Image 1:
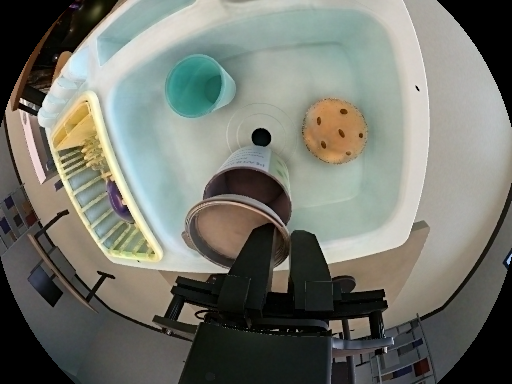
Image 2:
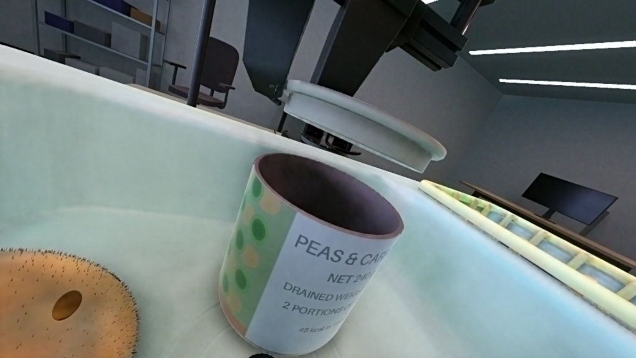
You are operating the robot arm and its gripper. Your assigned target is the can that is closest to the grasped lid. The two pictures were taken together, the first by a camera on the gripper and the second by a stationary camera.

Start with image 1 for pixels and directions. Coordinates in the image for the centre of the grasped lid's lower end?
(238, 232)
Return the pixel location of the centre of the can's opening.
(245, 209)
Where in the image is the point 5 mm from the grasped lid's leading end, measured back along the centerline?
(236, 238)
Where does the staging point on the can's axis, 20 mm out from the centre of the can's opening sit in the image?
(240, 227)
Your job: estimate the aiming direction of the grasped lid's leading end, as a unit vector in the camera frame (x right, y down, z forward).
[0.16, -0.55, 0.82]
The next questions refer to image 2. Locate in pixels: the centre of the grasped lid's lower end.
(350, 141)
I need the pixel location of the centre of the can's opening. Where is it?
(331, 185)
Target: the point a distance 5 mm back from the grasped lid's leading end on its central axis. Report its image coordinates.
(356, 130)
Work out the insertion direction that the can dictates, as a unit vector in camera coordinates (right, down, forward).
[-0.38, 0.87, 0.32]
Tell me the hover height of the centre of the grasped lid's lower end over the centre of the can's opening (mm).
18.6 mm
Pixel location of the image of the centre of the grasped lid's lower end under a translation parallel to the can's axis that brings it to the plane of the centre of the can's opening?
(332, 181)
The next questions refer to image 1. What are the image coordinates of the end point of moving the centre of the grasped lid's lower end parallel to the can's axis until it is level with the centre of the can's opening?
(243, 215)
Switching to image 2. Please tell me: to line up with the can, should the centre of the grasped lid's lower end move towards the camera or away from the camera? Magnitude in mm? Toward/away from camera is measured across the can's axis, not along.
Towards, 5.6 mm
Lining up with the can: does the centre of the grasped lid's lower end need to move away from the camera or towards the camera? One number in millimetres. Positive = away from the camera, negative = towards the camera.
-5.6
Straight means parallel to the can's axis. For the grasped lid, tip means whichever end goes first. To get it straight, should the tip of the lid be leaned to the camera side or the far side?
Lean it 6° to the far side.
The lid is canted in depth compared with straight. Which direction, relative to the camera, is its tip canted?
Toward the camera
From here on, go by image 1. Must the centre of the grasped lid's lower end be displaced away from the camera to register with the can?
No
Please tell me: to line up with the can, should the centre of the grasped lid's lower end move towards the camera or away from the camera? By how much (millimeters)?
Towards, 5.6 mm
